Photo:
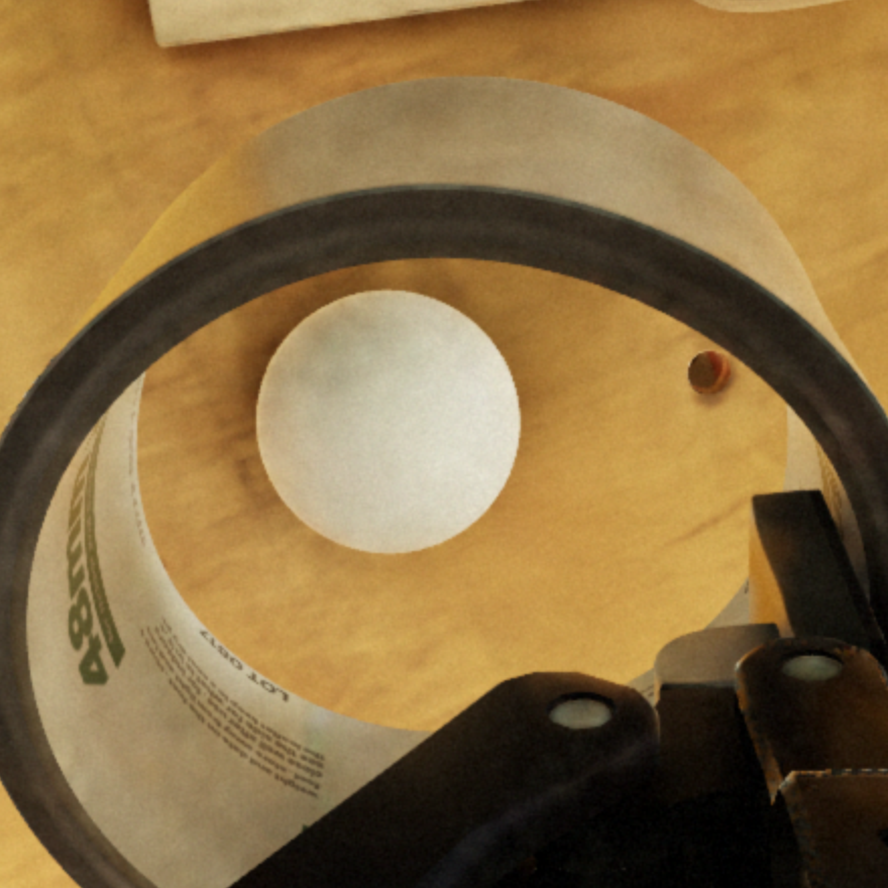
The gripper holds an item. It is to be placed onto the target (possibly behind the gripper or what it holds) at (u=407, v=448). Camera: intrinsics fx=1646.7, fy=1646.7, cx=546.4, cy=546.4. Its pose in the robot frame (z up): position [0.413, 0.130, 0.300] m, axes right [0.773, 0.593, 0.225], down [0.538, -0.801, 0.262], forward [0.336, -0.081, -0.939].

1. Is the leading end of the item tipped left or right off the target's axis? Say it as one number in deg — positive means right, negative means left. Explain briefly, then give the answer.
Leading end at [457, 454]
30 mm back along its center line: [445, 567]
If it were straight, that would be at [507, 515]
The difference has a component of 60.6 px left
At about 9.54 px/mm, that's 60.6 / 9.54 = 6.4 mm
Its back end leans asin(6.4 / 30) = 12° that way, so its leading end points right
Answer: +12
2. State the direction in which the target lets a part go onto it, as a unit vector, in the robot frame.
[0.00, 0.00, -1.00]
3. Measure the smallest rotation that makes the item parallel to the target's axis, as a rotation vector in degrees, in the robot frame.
[-16, 3, 0]
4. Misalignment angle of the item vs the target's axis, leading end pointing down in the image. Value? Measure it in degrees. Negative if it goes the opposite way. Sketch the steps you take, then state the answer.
Leading end at [457, 454]
30 mm back along its center line: [445, 567]
If it were straight, that would be at [507, 515]
The difference has a component of 51.1 px down in the image
At about 9.34 px/mm, that's 51.1 / 9.34 = 5.5 mm
Its back end leans asin(5.5 / 30) = 11° that way, so its leading end points up in the image
Answer: -11
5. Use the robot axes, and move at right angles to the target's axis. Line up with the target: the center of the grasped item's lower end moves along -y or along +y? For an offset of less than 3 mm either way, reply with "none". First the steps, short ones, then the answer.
Move right ≈ -1.0 mm, along [0.79, 0.61, 0.00]
Move down in the image ≈ 6.7 mm, along [0.61, -0.79, 0.00]
y: -1.0 × 0.61 + 6.7 × -0.79 = -5.9 mm
Answer: -y
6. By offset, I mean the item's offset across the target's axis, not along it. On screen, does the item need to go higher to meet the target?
No
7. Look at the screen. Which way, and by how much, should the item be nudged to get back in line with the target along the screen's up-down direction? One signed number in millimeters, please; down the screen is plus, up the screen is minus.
+6.7 mm
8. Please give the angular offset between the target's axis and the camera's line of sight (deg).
15
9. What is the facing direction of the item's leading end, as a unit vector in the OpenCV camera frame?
[-0.01, -0.44, 0.90]
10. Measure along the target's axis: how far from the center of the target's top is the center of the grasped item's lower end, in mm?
Can't tell exactly when looking along the axis: probably 16 to 41 mm. A look from the side would help.
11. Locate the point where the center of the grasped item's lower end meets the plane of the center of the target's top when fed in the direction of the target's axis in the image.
[413, 401]
